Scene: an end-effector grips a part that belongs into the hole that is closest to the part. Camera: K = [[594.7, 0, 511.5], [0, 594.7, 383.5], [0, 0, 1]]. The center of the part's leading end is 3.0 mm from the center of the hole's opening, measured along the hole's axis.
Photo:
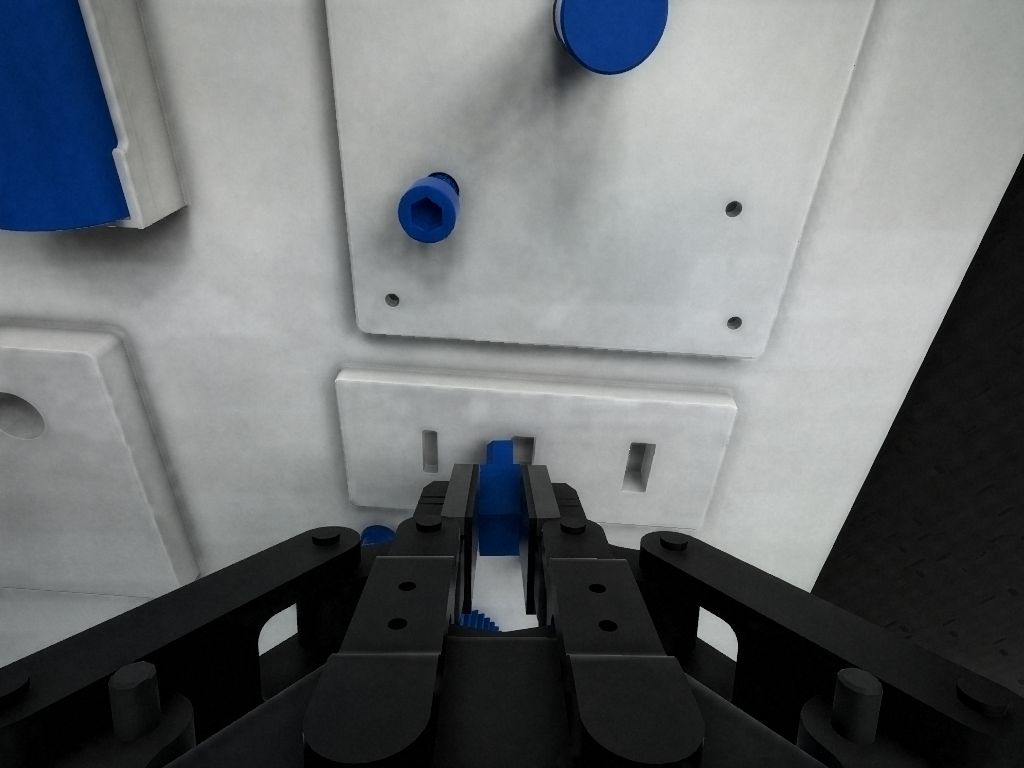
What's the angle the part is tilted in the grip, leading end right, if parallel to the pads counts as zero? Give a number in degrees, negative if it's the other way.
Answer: -0.3
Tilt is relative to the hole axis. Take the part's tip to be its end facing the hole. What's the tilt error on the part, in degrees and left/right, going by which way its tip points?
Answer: 3.8° left
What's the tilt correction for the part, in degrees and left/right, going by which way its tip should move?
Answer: 3.8° right
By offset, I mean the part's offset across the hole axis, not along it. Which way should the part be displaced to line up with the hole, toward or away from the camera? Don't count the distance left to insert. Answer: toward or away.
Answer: away
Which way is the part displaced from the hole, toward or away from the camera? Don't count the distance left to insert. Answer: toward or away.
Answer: toward
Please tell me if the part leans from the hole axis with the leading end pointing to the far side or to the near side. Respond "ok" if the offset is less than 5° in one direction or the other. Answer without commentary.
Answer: Near side
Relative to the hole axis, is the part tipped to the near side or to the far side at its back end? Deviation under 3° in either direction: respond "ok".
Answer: Far side
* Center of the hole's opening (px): (517, 460)
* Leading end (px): (500, 458)
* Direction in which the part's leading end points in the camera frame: [-0.01, -0.70, 0.71]
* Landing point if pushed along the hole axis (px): (500, 451)
